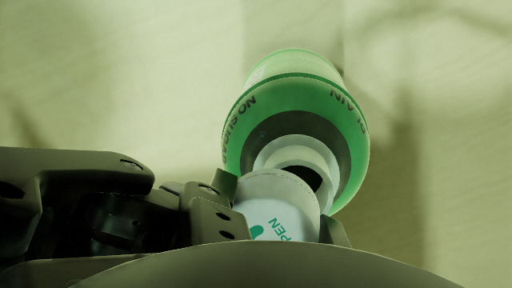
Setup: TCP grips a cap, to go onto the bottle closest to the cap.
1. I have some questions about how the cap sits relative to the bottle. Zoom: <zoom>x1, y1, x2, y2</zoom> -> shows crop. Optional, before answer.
<zoom>180, 58, 410, 288</zoom>
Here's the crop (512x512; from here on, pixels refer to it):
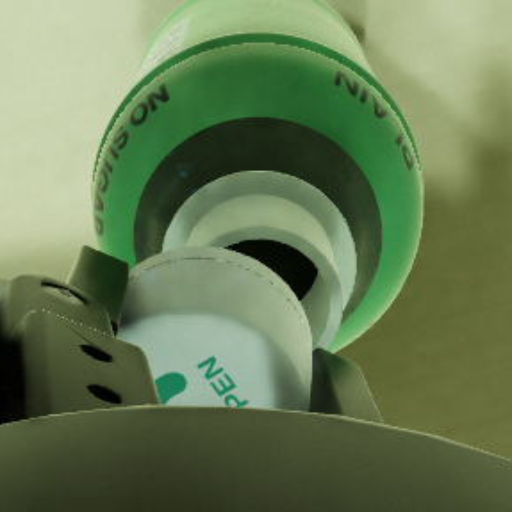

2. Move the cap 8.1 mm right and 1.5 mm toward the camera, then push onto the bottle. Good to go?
No. Tilt the cap's tail end 2.3° right and 4.5° toward the camera, pivoting on its leading end. Then make that move, and guide it straight on.

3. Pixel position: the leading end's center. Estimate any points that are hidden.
x=203, y=346

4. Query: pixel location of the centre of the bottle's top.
x=259, y=306

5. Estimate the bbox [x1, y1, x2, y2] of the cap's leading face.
[96, 245, 312, 441]

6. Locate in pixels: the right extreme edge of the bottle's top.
x=344, y=308

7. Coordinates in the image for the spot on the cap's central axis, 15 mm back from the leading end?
x=194, y=395

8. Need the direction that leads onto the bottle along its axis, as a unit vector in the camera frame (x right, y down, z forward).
[0.06, -0.25, 0.97]

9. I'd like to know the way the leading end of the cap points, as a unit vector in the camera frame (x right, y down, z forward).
[0.10, -0.32, 0.94]

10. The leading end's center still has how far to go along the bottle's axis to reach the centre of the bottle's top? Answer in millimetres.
13.5 mm

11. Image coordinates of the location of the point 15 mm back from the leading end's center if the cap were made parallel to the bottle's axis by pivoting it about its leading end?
x=199, y=387

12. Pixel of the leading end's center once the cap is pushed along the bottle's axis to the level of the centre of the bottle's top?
x=205, y=313
